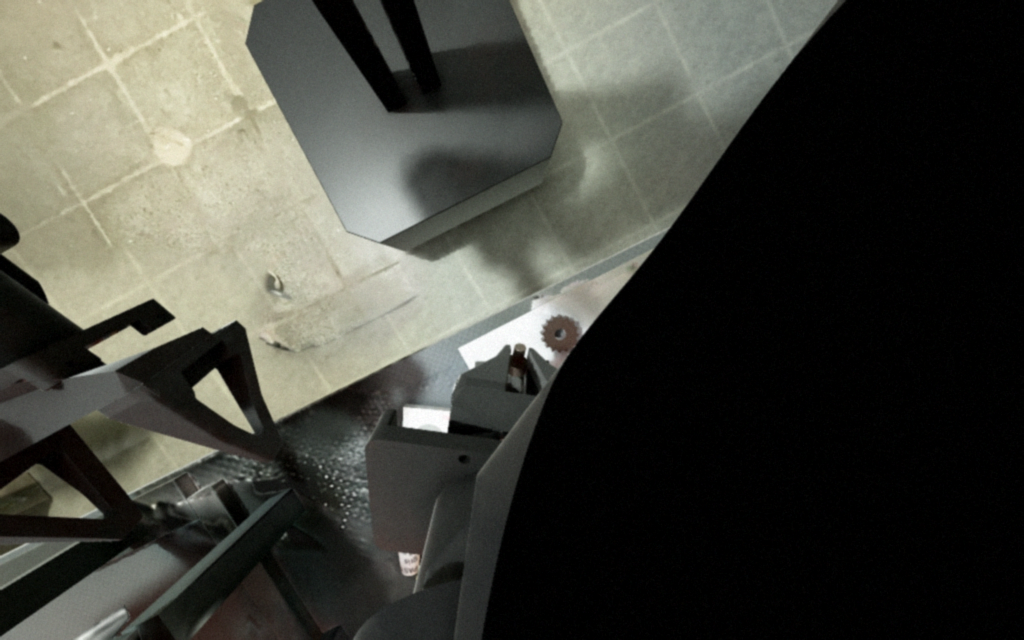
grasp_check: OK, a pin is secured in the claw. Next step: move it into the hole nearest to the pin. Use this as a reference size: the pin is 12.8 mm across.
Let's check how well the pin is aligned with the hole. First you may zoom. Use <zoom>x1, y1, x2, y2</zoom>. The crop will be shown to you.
<zoom>470, 320, 570, 420</zoom>
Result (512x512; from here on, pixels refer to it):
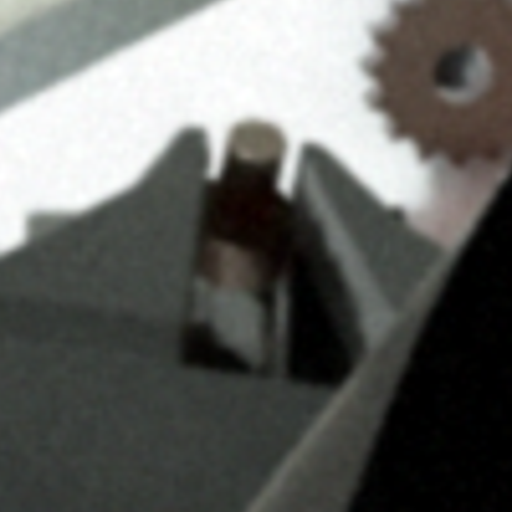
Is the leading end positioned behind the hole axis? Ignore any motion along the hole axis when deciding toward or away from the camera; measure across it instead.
No
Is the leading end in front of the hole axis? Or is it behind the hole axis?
In front
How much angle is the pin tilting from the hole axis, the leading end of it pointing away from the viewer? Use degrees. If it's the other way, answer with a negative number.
0
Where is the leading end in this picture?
(234, 253)
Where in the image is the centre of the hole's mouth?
(215, 331)
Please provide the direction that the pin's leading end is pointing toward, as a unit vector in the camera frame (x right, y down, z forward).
[-0.13, 0.78, 0.62]
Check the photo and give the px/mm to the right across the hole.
7.5
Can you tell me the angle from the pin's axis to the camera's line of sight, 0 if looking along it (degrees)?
43
